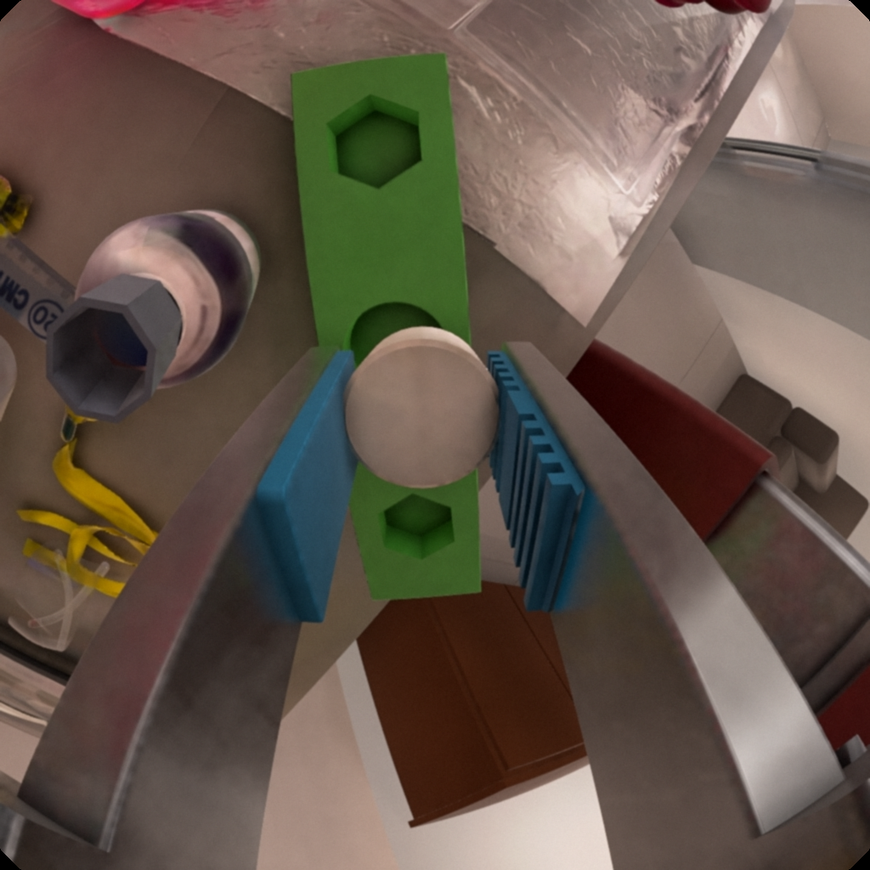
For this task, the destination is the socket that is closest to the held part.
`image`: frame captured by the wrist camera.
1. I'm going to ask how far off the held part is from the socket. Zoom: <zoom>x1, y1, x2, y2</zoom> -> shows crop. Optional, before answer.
<zoom>270, 220, 580, 530</zoom>
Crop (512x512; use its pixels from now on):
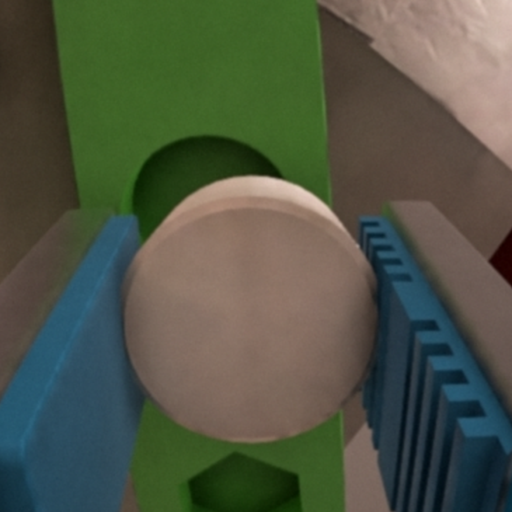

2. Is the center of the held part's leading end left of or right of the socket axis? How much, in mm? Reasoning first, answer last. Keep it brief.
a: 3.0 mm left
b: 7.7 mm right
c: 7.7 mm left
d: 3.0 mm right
Leading end at [251, 275], socket at [206, 219]
Gap along the axis ≈ 32.1 mm
Pushed straight in, it lands at [250, 221]
Its miss has a component of 43.3 px right
Scale that way ≈ 5.66 px/mm
Offset = 43.3 / 5.66 = 7.7 mm
=> b

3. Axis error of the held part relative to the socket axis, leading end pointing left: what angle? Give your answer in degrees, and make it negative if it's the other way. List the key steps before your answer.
Leading end at [251, 275]
20 mm back along its center line: [249, 319]
If it were straight, that would be at [253, 332]
The difference has a component of 3.7 px left
At about 9.58 px/mm, that's 3.7 / 9.58 = 0.4 mm
Its rear end leans asin(0.4 / 20) = 1° that way, so its leading end points right
=> -1

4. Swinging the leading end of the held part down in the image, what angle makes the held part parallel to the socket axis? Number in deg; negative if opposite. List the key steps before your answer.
Leading end at [251, 275]
20 mm back along its center line: [249, 319]
If it were straight, that would be at [253, 332]
The difference has a component of 13.2 px up in the image
At about 8.9 px/mm, that's 13.2 / 8.9 = 1.5 mm
Its rear end leans asin(1.5 / 20) = 4° that way, so its leading end points down in the image
=> -4

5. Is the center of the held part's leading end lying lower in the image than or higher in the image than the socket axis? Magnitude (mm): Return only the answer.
0.5 mm lower
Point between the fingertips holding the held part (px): [250, 292]
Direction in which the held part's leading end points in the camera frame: [-0.02, -0.34, 0.94]
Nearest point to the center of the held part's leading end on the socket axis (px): [193, 273]
